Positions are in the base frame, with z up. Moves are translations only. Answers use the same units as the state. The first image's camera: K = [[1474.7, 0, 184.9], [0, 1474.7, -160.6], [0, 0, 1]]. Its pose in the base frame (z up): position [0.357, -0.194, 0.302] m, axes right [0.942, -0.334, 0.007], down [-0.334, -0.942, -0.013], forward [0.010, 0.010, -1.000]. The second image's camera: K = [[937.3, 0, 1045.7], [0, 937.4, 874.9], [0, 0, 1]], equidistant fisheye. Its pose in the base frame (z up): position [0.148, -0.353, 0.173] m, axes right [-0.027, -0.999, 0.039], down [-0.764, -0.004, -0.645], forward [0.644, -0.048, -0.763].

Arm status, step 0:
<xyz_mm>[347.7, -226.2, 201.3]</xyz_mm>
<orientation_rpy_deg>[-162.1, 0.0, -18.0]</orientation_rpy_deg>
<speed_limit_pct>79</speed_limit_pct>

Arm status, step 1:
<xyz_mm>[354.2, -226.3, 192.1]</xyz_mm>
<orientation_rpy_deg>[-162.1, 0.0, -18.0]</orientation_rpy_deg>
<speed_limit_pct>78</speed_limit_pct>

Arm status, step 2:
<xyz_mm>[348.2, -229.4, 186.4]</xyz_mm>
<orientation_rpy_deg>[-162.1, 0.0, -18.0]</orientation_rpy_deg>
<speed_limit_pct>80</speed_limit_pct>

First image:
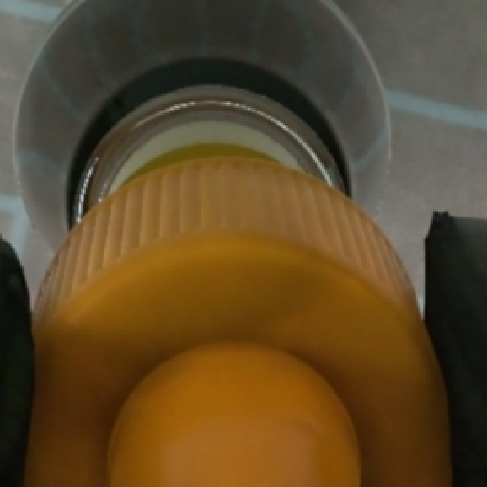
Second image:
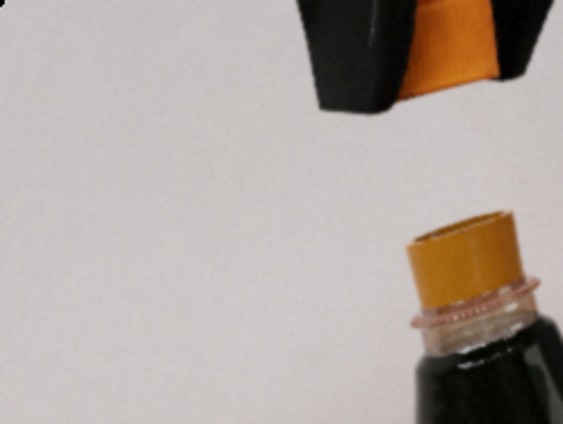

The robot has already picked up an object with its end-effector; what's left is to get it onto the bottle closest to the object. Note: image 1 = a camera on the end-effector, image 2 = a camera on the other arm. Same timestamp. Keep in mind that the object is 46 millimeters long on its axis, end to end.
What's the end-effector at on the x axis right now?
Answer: 348.2 mm

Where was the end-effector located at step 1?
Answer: [354.2, -226.3, 192.1]
